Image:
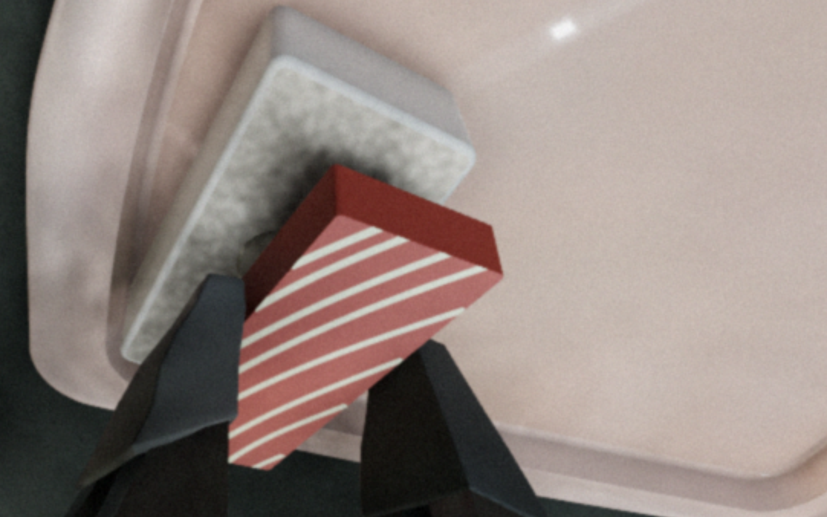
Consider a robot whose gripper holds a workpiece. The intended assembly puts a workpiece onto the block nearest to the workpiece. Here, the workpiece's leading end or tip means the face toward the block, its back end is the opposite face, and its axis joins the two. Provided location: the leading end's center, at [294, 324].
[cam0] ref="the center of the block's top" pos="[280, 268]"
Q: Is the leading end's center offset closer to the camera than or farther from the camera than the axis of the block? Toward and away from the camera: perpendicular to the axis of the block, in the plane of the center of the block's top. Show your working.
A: Leading end at [294, 324], block at [280, 268]
Gap along the axis ≈ 11.5 mm
Pushed straight on, it lands at [292, 280]
Its miss has a component of 13.1 px farther from the camera
Scale that way ≈ 4.33 px/mm
Offset = 13.1 / 4.33 = 3.0 mm
Answer: Farther
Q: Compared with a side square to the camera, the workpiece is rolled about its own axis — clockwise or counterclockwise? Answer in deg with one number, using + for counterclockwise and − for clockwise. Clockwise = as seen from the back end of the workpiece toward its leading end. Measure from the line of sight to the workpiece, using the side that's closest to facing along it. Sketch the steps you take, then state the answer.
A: Across its leading end, its midline runs from [220, 304] to [363, 344]
Square to the camera, that would run from [213, 327] to [376, 322]
So it's rolled about 29° clockwise
Answer: -29
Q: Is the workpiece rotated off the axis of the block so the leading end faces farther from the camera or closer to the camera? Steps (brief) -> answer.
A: If it were straight, the workpiece would be seen about 43° from end-on
It's seen about 57° from end-on
Its back end leans 57 - 43 = 14° farther from the camera, so its leading end points closer to the camera
Answer: Closer
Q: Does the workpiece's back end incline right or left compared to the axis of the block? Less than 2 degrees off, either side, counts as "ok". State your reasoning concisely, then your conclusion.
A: Leading end at [294, 324]
10 mm back along its center line: [296, 377]
If it were straight, that would be at [296, 368]
The difference has a component of 0.8 px left
At about 6.26 px/mm, that's 0.8 / 6.26 = 0.1 mm
Its back end leans asin(0.1 / 10) = 1° that way, so its leading end points right
Answer: ok
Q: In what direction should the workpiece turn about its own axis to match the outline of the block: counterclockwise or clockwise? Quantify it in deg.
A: 0 degrees
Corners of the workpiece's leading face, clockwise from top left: [333, 161], [497, 223], [269, 429], [143, 401]
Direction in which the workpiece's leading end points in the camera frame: [-0.02, -0.79, 0.61]
